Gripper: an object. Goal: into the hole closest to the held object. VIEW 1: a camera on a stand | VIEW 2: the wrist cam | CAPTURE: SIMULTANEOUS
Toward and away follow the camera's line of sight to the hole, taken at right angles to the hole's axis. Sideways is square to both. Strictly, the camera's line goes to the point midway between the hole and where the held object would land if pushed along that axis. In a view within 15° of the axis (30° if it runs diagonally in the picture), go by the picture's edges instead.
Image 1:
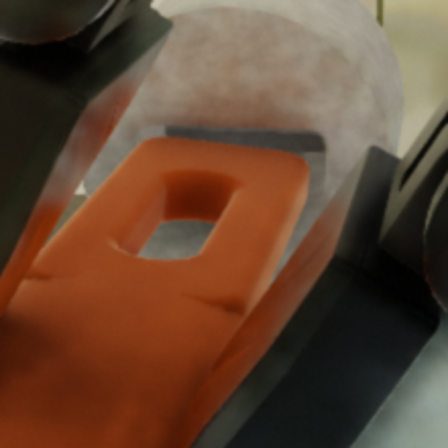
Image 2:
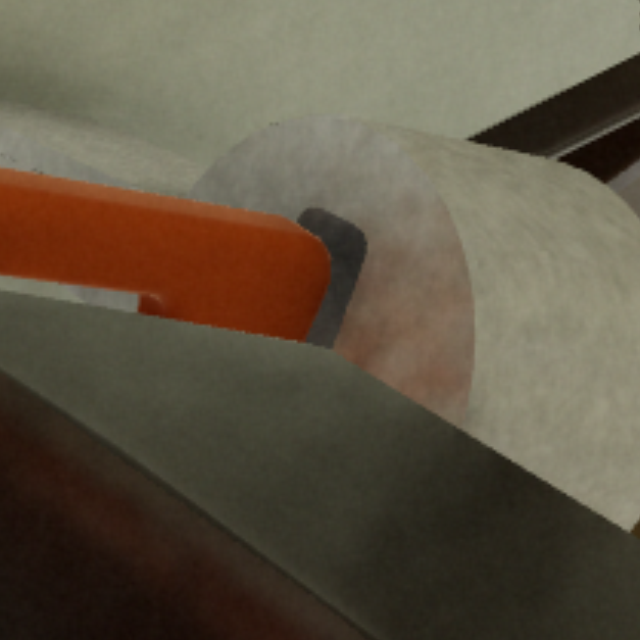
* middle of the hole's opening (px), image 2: (290, 352)
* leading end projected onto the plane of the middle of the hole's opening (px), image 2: (289, 349)
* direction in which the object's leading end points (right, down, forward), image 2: [0.75, 0.07, 0.65]
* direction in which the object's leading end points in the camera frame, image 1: [0.27, -0.31, 0.91]
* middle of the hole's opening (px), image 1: (229, 159)
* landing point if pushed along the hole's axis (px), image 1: (227, 161)
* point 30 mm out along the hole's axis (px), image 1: (179, 256)
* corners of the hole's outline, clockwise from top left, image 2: (304, 199), (373, 234), (276, 506), (212, 463)
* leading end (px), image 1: (226, 164)
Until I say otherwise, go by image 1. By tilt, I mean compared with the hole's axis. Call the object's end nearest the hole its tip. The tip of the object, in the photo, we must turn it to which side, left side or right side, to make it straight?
left
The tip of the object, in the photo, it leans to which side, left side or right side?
right
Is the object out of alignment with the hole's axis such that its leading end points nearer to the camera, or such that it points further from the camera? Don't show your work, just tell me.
further
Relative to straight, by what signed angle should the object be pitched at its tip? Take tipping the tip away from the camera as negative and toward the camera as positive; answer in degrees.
+3°
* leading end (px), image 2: (278, 347)
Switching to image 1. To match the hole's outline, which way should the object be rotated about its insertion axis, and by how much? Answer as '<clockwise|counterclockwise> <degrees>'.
counterclockwise 5
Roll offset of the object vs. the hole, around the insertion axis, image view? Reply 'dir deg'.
cw 5
